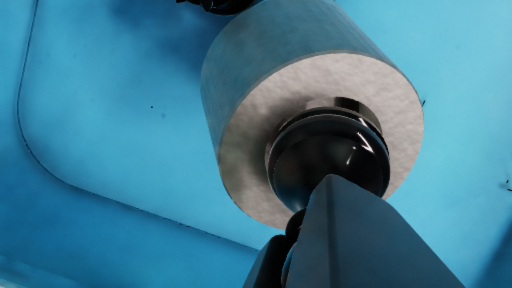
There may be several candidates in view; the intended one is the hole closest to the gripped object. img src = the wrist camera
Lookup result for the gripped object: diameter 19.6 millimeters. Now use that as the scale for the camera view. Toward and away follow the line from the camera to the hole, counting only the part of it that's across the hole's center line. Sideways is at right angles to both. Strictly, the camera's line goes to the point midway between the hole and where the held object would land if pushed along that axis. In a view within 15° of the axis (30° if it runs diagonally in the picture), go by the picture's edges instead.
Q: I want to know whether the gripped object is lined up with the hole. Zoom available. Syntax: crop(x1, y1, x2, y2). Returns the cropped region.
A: crop(180, 0, 440, 260)
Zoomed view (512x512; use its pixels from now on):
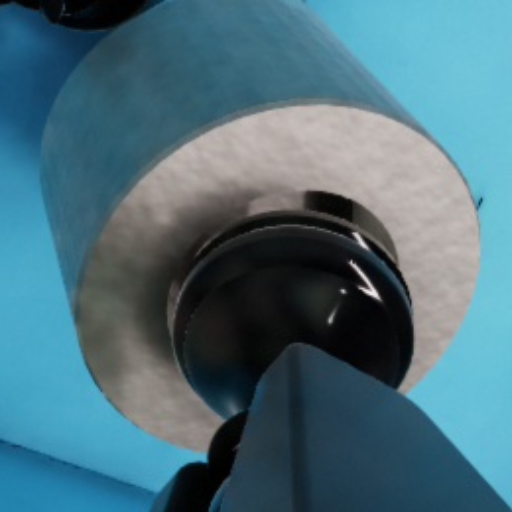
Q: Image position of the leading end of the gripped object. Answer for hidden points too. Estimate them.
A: [293, 305]
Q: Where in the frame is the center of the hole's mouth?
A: [284, 297]
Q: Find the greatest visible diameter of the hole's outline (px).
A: 242
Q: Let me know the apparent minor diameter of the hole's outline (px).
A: 191
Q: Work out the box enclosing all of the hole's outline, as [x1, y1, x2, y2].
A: [167, 189, 399, 393]
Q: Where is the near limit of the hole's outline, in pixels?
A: [235, 208]
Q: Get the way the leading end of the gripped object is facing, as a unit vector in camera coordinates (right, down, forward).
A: [0.14, -0.54, 0.83]
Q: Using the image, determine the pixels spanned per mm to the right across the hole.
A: 11.4
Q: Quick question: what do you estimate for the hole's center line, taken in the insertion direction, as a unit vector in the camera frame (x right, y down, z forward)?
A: [-0.20, -0.53, 0.83]
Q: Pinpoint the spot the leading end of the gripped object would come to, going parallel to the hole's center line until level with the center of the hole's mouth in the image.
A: [281, 283]
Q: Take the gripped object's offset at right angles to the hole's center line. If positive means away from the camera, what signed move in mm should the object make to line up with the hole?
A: +1.5 mm
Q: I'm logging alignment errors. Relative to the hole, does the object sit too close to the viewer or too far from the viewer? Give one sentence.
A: It sits too close to the viewer.
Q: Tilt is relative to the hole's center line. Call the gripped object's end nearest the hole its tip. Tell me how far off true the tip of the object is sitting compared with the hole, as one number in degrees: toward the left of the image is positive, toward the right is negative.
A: -18°
